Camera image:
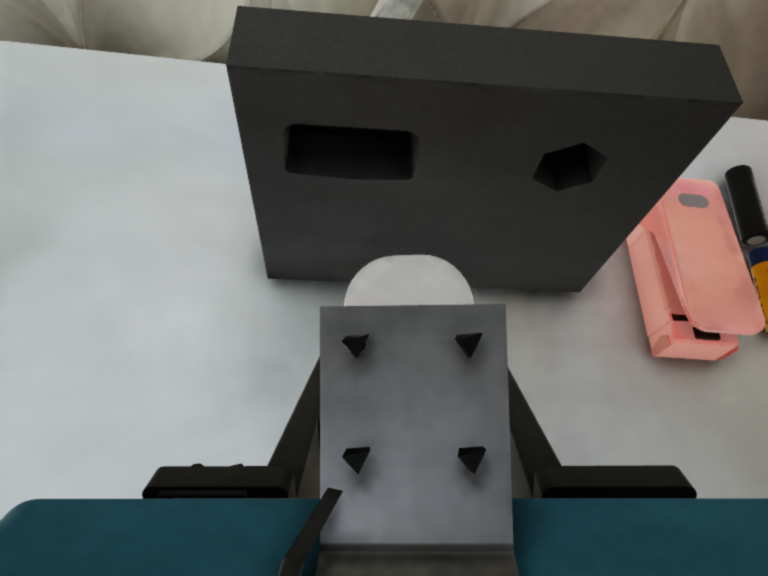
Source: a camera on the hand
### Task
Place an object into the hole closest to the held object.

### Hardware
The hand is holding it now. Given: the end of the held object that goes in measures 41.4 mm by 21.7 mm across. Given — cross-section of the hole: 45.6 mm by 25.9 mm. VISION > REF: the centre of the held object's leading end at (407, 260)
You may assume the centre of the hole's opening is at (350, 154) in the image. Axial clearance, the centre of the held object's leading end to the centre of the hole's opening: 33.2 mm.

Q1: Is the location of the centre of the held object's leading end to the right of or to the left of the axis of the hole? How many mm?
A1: right, 20 mm
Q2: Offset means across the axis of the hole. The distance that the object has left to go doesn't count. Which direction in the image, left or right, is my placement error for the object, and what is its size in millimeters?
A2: Right, 20 mm
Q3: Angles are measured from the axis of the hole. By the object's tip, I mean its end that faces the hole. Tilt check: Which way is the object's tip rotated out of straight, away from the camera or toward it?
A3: The tip is rotated 15° toward the camera.
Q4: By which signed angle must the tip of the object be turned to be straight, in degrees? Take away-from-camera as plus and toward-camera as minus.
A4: +15°
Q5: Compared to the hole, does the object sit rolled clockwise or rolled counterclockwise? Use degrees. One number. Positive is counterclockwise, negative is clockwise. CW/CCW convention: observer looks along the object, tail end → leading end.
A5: 10
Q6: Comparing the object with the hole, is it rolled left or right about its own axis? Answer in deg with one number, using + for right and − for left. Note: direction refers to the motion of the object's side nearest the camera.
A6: -10
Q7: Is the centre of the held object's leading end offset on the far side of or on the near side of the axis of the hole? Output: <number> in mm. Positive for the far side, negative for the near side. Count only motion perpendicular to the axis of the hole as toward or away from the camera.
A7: 14
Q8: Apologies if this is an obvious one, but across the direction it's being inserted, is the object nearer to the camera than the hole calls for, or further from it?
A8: further
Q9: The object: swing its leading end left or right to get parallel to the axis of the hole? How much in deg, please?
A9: right, 1 degree
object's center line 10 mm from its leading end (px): (408, 289)
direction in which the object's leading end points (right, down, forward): [-0.01, -0.98, 0.22]
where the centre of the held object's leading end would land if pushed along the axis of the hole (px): (406, 182)
